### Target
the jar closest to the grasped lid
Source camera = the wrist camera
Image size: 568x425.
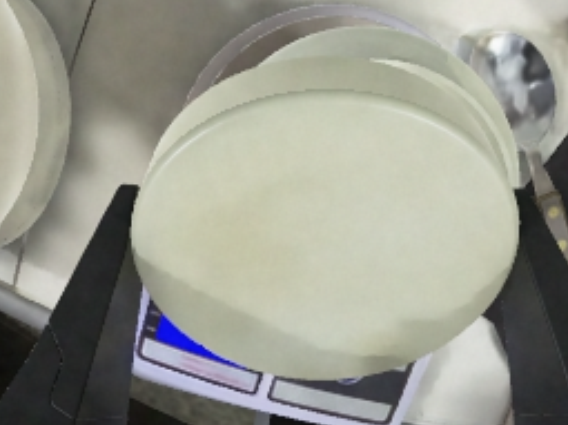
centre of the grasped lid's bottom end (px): (324, 219)
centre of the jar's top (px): (375, 203)
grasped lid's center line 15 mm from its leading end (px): (327, 265)
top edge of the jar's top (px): (375, 58)
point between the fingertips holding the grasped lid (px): (316, 199)

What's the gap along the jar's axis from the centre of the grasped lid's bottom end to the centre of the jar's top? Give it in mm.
Can't tell exactly from nearly end-on: probably 16 to 32 mm. A look from the side would settle it.
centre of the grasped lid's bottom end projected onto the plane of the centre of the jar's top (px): (323, 205)

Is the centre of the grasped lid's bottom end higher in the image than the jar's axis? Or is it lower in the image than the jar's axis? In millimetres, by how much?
lower, 0.4 mm

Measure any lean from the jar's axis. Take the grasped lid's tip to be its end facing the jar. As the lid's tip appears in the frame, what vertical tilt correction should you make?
Tip tilted down

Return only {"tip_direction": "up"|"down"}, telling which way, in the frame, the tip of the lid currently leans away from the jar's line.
{"tip_direction": "up"}

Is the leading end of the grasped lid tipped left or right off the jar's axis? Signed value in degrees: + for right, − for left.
-1
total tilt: 27 degrees
